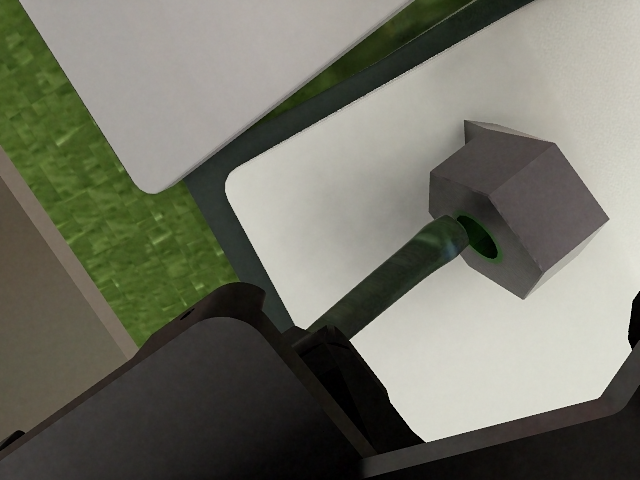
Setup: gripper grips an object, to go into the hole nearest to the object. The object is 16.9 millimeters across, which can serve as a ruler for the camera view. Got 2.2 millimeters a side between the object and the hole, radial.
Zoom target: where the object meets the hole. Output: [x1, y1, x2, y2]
[340, 140, 540, 340]
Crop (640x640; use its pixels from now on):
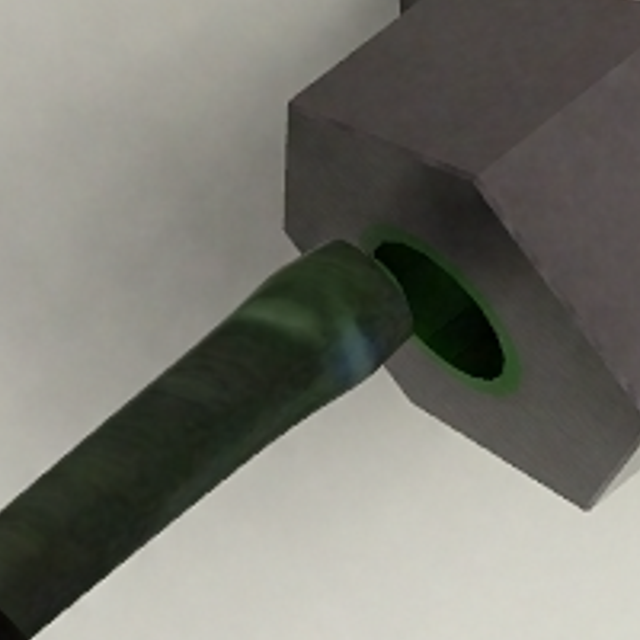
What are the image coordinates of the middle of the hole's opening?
x=436, y=311
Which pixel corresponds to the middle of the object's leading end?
x=378, y=278
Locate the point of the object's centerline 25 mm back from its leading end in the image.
x=222, y=403
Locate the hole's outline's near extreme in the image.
x=466, y=289
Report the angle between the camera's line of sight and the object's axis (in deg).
69
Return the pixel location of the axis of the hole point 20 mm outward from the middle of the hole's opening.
x=312, y=409
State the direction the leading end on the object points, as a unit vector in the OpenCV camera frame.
[0.79, -0.61, 0.09]
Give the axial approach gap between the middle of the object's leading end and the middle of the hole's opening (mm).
3.7
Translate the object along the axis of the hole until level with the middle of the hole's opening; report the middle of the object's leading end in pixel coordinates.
x=401, y=259
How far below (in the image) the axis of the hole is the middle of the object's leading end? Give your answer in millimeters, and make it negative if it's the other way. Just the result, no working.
-7.4
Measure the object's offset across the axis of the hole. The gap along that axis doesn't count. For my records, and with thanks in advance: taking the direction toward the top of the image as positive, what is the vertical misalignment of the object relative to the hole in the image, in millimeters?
+7.4 mm
